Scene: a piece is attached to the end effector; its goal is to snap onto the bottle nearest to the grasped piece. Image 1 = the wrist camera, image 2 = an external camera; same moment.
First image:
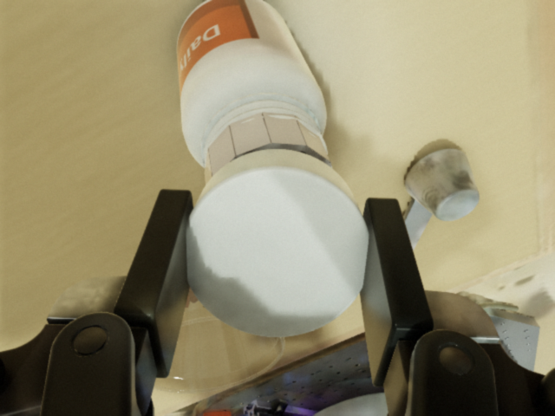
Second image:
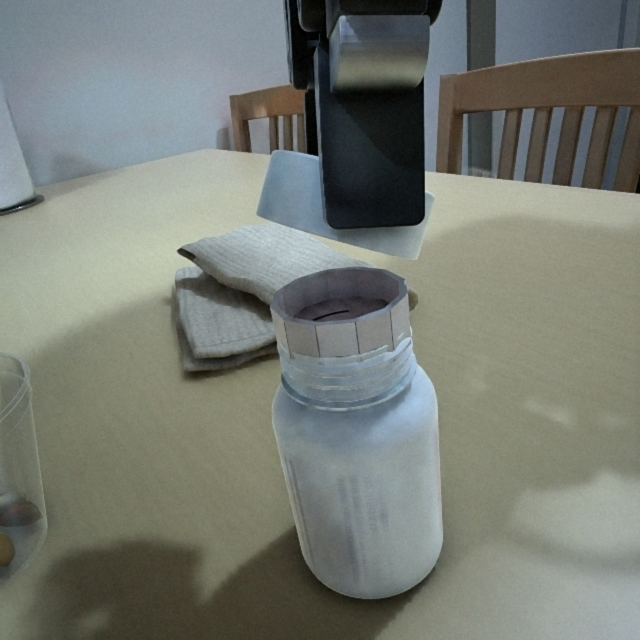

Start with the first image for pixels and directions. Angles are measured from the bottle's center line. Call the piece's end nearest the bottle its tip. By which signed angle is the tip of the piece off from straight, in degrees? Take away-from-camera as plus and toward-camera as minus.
+27°
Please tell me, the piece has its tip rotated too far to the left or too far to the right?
Too far to the right.
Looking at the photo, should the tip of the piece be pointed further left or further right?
It should be pointed further left.
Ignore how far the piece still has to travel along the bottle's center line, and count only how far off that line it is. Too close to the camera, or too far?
Too close.
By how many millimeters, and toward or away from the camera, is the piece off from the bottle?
2.1 mm toward the camera.
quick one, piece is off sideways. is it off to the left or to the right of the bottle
to the left
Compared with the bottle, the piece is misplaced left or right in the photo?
Left
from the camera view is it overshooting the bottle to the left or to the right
to the left
